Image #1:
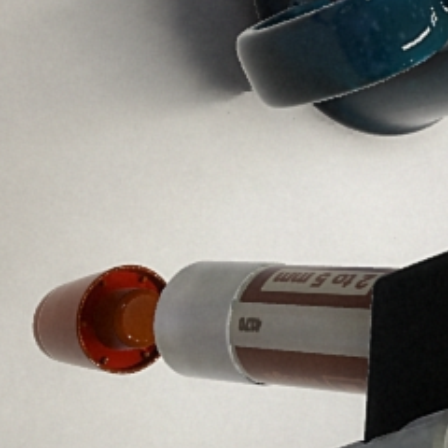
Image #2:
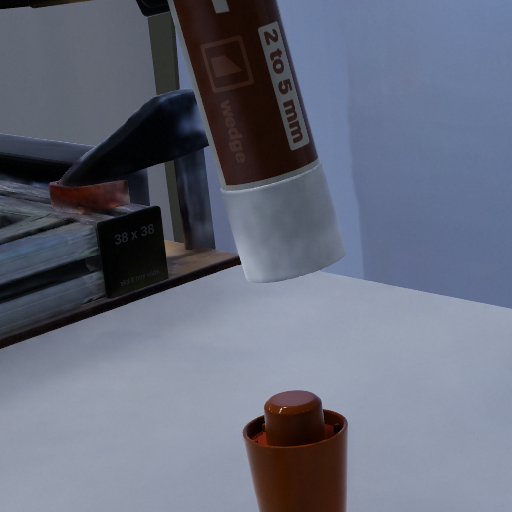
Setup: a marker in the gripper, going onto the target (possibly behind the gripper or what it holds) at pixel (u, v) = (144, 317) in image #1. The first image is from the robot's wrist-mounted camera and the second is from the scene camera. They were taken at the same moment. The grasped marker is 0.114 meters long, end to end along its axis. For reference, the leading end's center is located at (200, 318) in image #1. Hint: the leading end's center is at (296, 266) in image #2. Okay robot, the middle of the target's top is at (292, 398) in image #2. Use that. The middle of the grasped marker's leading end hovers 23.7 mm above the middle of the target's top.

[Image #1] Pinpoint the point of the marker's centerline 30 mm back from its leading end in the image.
(340, 327)

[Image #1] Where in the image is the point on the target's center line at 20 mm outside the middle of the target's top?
(205, 314)

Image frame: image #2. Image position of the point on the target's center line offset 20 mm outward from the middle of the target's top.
(281, 290)

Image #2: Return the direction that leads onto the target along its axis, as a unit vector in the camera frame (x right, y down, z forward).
[0.08, 0.93, 0.36]

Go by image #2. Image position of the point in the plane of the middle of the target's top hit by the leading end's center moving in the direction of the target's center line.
(308, 394)

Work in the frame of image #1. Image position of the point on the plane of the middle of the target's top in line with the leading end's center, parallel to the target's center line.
(127, 322)

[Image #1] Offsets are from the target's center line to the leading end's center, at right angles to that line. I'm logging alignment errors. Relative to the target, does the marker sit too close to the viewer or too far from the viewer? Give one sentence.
It sits too close to the viewer.

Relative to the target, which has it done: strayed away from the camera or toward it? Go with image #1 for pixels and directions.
toward

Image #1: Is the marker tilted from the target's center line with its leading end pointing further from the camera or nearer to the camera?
Nearer

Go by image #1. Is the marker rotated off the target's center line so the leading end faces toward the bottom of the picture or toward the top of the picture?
Up

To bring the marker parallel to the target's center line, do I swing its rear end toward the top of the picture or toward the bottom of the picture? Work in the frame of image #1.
Up

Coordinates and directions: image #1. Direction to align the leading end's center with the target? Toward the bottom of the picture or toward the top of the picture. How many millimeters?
Up, 1 mm

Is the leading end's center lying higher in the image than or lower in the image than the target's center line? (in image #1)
Lower

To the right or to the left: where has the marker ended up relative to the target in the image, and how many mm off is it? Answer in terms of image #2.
To the right, 3 mm
